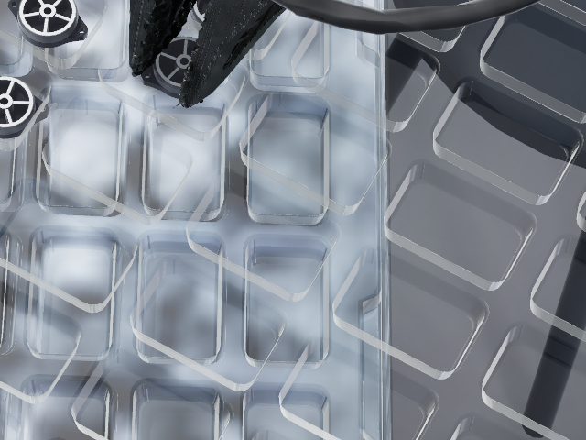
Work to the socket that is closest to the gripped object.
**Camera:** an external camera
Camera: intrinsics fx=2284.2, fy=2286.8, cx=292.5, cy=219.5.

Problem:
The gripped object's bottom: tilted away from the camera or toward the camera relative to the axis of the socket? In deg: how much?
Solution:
Away, 1.3°
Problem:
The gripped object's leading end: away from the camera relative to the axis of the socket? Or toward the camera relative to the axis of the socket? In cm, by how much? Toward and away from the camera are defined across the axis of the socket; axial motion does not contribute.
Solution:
Toward, 0.09 cm
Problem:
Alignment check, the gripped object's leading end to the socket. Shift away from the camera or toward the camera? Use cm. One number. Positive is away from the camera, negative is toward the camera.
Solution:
0.09
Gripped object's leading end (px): (183, 71)
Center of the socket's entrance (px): (171, 72)
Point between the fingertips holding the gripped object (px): (168, 83)
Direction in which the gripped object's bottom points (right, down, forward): [-0.06, 0.41, 0.91]
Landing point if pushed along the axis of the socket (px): (183, 76)
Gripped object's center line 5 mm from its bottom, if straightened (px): (184, 63)
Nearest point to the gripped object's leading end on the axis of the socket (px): (172, 68)
